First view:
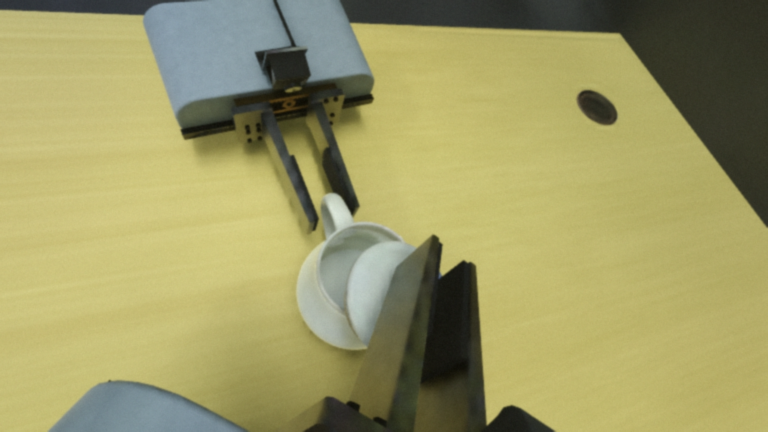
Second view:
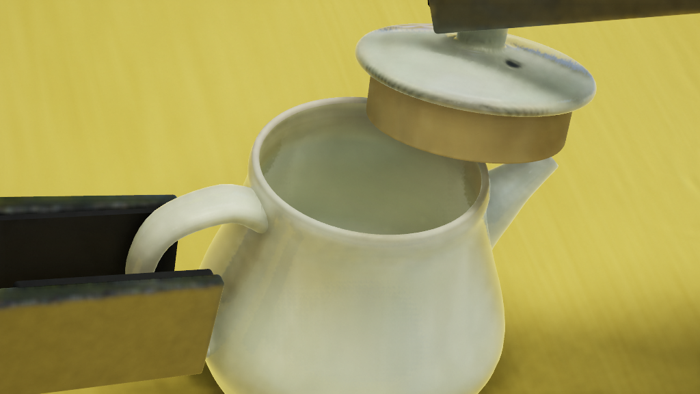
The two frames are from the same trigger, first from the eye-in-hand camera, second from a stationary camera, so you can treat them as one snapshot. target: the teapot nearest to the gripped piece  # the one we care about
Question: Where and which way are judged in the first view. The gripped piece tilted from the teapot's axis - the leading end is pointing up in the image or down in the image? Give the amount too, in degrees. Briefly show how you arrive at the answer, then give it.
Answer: Leading end at (386, 302)
10 mm back along its center line: (395, 299)
If it were straight, that would be at (391, 298)
The difference has a component of 0.4 px down in the image
At about 1.85 px/mm, that's 0.4 / 1.85 = 0.2 mm
Its top leans asin(0.2 / 10) = 1° that way, so its leading end points up in the image
So: up, 1 degree

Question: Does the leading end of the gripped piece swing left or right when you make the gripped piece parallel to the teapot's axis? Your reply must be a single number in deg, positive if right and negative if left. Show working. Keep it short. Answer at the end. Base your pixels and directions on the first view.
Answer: Leading end at (386, 302)
10 mm back along its center line: (395, 299)
If it were straight, that would be at (391, 298)
The difference has a component of 4.5 px right
At about 1.79 px/mm, that's 4.5 / 1.79 = 2.5 mm
Its top leans asin(2.5 / 10) = 14° that way, so its leading end points left
So: 14

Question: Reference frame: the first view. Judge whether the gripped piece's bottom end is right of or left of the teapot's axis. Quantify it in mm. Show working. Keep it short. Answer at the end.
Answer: Leading end at (386, 302), teapot at (368, 267)
Gap along the axis ≈ 9.0 mm
Pushed straight in, it lands at (383, 305)
Its miss has a component of 15.7 px right
Scale that way ≈ 1.63 px/mm
Offset = 15.7 / 1.63 = 9.6 mm
So: right, 9.6 mm

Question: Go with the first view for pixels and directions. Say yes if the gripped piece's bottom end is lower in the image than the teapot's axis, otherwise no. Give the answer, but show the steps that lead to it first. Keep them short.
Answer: Leading end at (386, 302), teapot at (368, 267)
Gap along the axis ≈ 9.0 mm
Pushed straight in, it lands at (383, 305)
Its miss has a component of 37.9 px down in the image
Scale that way ≈ 1.64 px/mm
Offset = 37.9 / 1.64 = 23.1 mm
So: yes
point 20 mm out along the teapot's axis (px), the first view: (374, 256)
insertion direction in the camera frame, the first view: [-0.22, 0.44, 0.87]
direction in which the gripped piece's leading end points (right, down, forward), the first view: [-0.46, 0.38, 0.80]
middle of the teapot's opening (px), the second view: (371, 164)
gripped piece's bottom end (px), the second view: (465, 125)
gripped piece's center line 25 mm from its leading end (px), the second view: (481, 34)
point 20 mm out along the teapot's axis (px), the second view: (381, 100)
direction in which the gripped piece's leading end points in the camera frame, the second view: [-0.15, 0.92, 0.37]
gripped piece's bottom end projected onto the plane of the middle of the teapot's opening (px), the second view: (460, 153)

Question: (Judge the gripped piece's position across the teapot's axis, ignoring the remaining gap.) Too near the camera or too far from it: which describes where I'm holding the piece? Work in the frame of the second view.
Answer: Too far from it.

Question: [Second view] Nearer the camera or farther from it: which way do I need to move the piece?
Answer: Nearer the camera.
